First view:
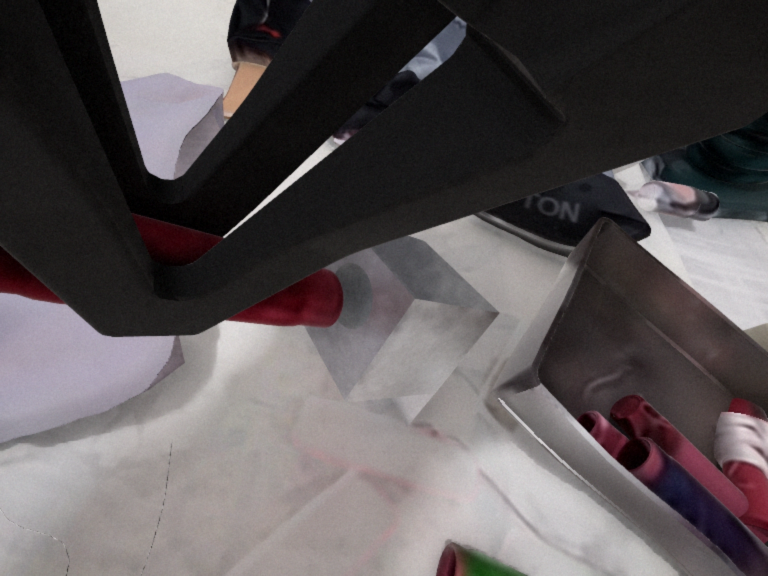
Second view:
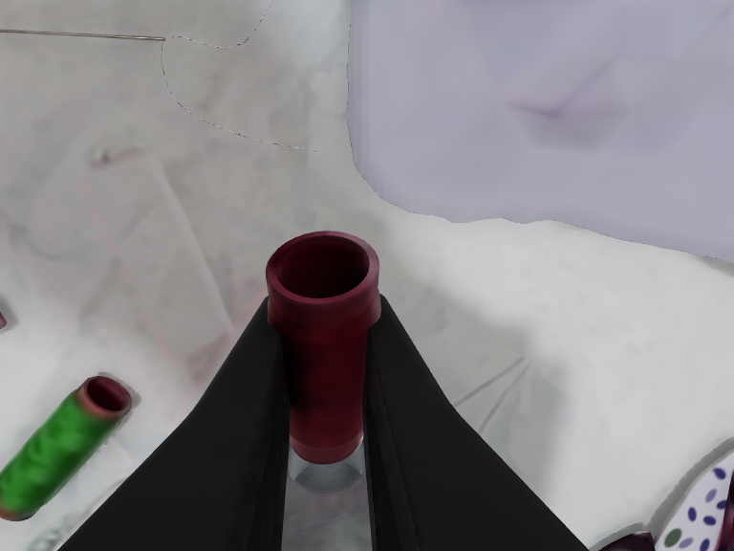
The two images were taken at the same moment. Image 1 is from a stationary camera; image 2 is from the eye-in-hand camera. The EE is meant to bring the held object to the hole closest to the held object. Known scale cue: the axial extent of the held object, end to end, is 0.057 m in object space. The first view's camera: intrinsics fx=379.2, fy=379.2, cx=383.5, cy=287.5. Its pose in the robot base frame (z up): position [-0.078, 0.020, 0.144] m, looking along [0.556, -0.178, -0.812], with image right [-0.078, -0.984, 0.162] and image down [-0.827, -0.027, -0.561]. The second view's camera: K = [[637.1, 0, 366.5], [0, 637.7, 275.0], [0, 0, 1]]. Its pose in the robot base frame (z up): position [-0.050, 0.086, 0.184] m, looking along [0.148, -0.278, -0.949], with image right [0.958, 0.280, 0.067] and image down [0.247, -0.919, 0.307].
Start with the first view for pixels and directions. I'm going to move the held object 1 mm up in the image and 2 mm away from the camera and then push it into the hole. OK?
Not yet. That move goes the wrong way. Tilt the held object's tail end 2° down in the image and 4° away from the camera, pivoting on its leading end. Shift the held object 1 mm up in the image and 2 mm towards the camera. Then slide it straight in.
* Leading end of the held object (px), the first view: [324, 297]
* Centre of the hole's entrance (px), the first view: [350, 295]
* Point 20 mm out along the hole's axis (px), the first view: [273, 283]
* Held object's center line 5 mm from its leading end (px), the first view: [306, 294]
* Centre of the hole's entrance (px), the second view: [327, 457]
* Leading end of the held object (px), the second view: [327, 434]
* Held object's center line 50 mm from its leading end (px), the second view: [323, 296]
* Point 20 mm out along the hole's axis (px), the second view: [328, 410]
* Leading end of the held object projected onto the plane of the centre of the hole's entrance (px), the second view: [327, 448]
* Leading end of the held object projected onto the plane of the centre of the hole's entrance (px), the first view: [345, 300]
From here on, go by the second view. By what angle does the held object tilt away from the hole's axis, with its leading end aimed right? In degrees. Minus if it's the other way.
1
